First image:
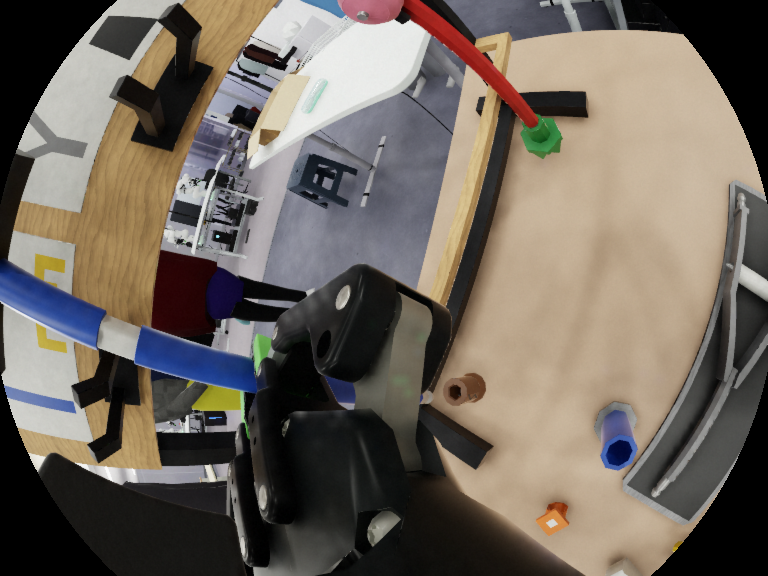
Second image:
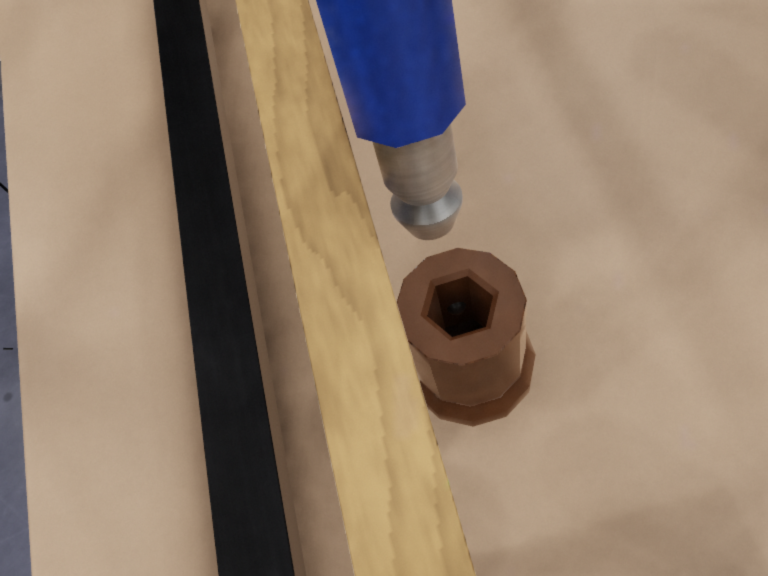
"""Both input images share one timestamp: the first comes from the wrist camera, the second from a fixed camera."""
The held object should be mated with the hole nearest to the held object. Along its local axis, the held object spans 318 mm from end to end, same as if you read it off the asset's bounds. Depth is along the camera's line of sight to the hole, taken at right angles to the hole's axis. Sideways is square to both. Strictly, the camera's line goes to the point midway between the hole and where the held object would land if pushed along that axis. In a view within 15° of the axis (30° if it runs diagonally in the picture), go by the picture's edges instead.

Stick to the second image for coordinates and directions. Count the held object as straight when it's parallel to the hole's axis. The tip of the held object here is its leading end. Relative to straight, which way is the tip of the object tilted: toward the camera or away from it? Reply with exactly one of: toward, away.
toward

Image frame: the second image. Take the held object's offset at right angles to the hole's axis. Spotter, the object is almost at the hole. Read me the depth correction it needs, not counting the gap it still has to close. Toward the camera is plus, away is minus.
-2.2 mm

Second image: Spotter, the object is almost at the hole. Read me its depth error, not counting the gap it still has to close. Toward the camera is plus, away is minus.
+2.2 mm

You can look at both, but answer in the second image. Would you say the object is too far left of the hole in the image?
Yes

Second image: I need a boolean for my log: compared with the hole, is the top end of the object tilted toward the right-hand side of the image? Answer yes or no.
no
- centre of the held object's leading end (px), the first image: [430, 397]
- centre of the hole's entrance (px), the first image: [454, 391]
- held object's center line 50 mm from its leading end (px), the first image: [395, 395]
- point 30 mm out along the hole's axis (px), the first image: [437, 396]
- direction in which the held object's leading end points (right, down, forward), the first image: [0.65, 0.34, 0.68]
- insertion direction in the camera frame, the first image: [0.70, 0.15, 0.70]
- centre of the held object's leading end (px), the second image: [431, 222]
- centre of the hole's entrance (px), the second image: [457, 303]
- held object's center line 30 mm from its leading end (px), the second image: [398, 73]
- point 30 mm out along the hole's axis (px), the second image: [452, 229]
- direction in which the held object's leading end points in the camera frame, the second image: [0.20, 0.61, 0.77]
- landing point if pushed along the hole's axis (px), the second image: [441, 314]
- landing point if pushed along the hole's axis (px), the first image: [450, 391]
